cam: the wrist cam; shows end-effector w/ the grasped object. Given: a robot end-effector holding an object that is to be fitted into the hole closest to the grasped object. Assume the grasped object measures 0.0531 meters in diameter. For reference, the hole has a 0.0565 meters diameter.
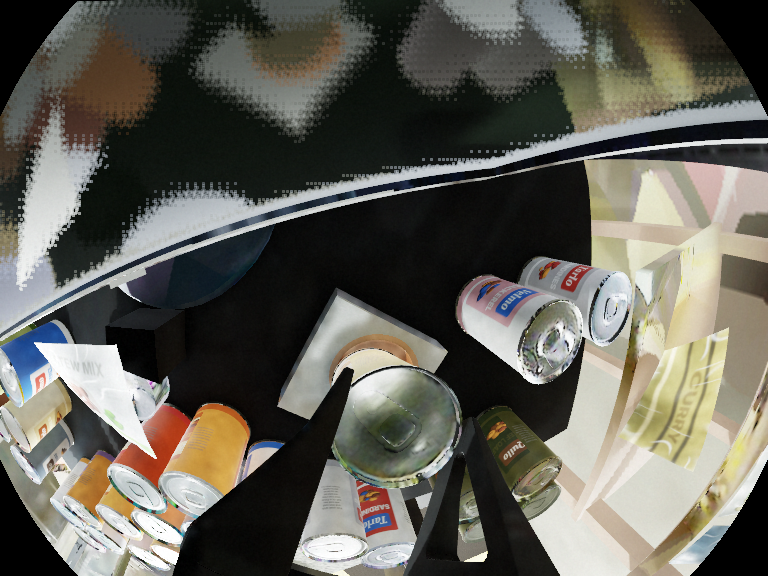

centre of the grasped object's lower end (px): (370, 386)
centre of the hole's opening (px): (374, 376)
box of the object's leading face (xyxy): [331, 347, 409, 423]
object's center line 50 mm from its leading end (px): (382, 406)
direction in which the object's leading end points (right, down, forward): [-0.17, 0.13, 0.98]
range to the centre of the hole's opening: 20.7 cm
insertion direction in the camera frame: [-0.19, -0.20, 0.96]
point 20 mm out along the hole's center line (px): (380, 391)
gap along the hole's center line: 0.0102 m
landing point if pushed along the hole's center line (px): (368, 379)
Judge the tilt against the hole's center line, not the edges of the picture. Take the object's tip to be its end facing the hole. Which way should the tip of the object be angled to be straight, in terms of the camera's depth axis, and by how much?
Toward the camera, 19°
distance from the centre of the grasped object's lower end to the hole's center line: 0.0048 m
